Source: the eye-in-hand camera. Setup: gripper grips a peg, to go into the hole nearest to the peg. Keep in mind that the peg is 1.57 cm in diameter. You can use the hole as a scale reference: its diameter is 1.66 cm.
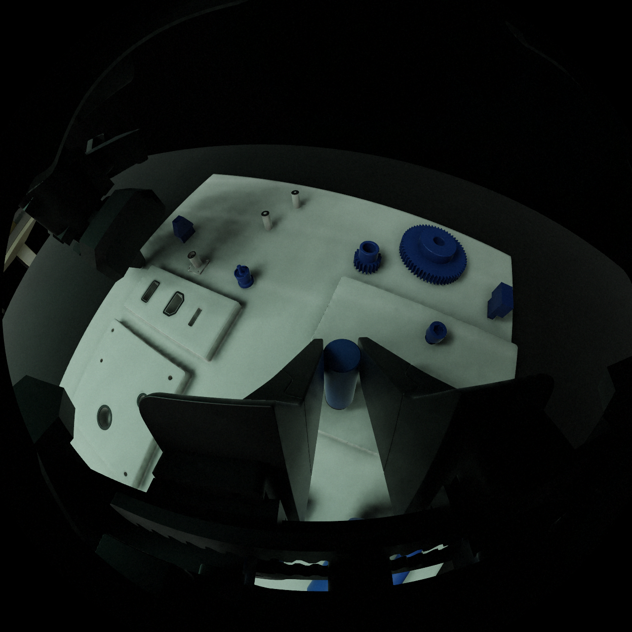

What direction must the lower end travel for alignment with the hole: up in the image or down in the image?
up
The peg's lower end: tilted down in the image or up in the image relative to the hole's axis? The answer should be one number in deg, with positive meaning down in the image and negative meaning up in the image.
+12
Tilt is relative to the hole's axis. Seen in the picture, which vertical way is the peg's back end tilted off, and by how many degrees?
Up, 12°
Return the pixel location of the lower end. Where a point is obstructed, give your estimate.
(339, 396)
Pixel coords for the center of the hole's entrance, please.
(339, 395)
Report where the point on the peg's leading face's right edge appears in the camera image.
(353, 396)
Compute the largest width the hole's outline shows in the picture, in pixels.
28 px
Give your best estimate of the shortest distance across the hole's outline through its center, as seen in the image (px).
27 px
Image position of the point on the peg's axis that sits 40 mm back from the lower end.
(341, 364)
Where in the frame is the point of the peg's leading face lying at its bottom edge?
(339, 409)
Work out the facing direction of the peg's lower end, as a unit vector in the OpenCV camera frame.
[0.06, 0.62, 0.78]
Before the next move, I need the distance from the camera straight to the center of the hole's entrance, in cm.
15.3 cm
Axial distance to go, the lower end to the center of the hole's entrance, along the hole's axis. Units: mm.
Unclear when looking along the axis: roughly 0 to 13 mm. A side view would help.
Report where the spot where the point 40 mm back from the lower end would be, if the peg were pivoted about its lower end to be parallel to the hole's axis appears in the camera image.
(342, 383)
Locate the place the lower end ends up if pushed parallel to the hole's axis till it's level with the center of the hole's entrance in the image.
(339, 398)
